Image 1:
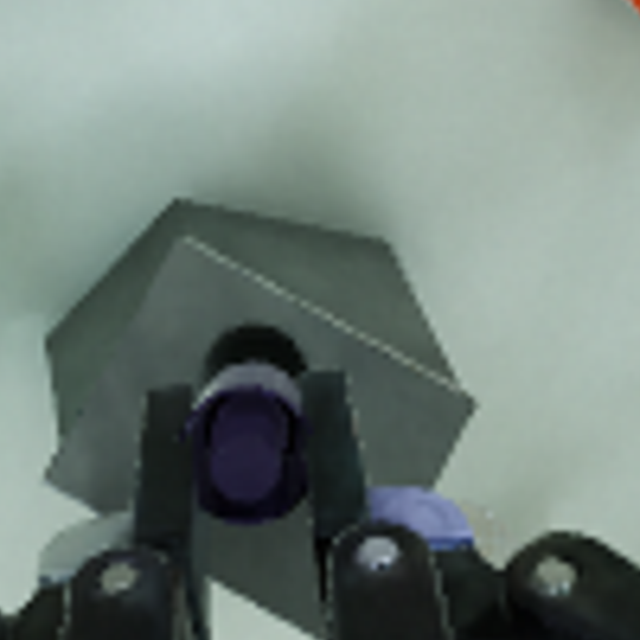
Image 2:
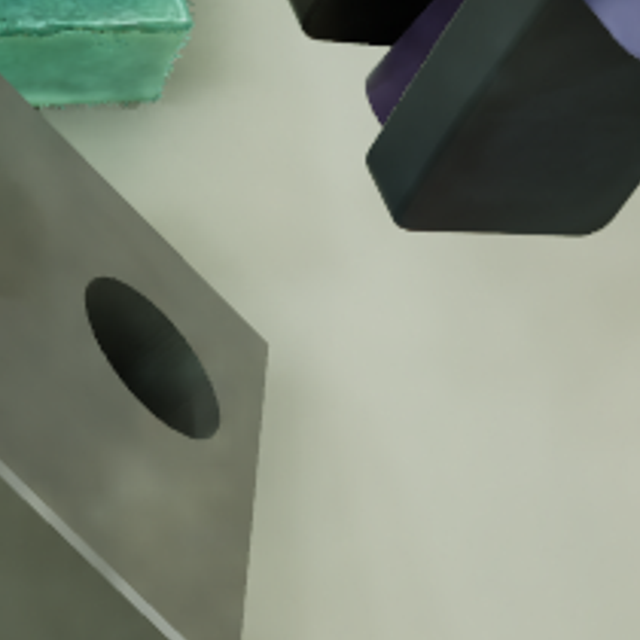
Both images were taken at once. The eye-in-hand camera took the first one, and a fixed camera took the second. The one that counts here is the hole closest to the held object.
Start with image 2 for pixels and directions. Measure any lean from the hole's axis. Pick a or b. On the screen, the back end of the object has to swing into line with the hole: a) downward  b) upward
a
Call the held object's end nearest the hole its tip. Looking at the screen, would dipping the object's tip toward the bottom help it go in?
No
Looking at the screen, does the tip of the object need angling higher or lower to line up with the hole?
Higher
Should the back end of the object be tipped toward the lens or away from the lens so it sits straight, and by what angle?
Away from the lens, 5°
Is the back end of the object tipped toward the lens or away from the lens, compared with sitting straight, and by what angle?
Toward the lens, 5°
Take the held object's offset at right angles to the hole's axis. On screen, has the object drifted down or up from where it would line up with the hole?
Up
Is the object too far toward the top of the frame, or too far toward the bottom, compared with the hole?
Too far toward the top
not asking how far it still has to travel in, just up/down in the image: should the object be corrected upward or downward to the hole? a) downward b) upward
a
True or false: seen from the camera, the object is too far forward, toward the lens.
True
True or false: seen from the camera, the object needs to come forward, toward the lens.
False
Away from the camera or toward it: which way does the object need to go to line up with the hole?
away
